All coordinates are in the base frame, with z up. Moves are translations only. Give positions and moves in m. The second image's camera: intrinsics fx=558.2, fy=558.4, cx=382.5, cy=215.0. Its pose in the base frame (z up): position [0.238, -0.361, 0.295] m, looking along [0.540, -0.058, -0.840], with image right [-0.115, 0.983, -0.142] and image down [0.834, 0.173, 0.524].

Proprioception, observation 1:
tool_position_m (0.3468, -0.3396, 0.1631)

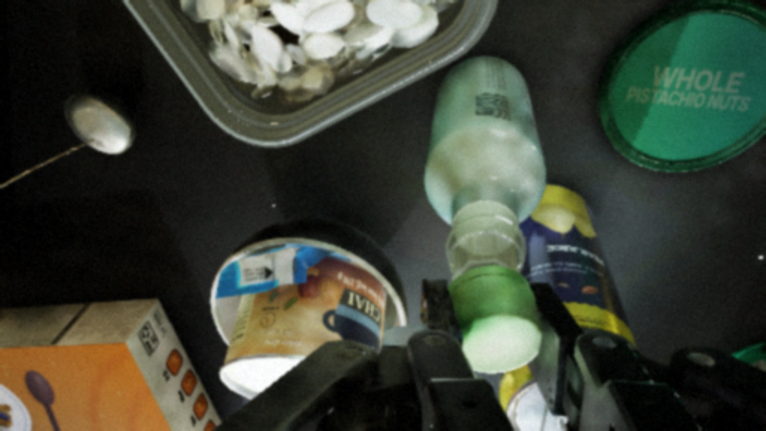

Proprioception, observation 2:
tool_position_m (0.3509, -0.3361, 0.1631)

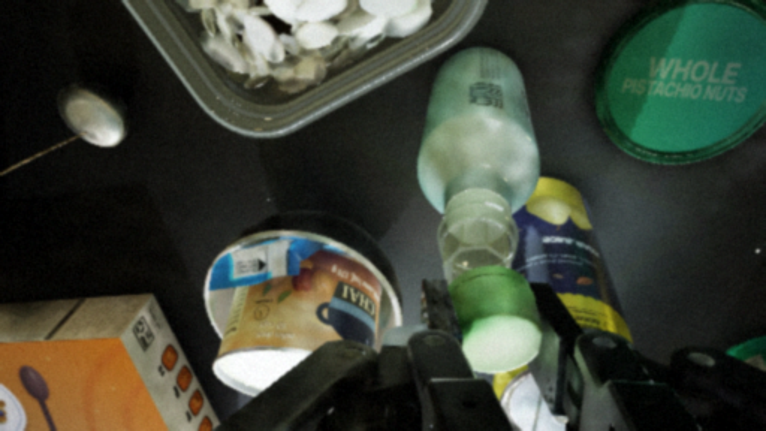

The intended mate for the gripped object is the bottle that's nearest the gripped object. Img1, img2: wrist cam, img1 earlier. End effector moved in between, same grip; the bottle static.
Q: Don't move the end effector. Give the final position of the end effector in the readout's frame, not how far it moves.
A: (0.3509, -0.3361, 0.1631)

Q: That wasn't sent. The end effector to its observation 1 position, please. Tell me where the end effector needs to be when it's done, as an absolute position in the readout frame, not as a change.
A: (0.3468, -0.3396, 0.1631)
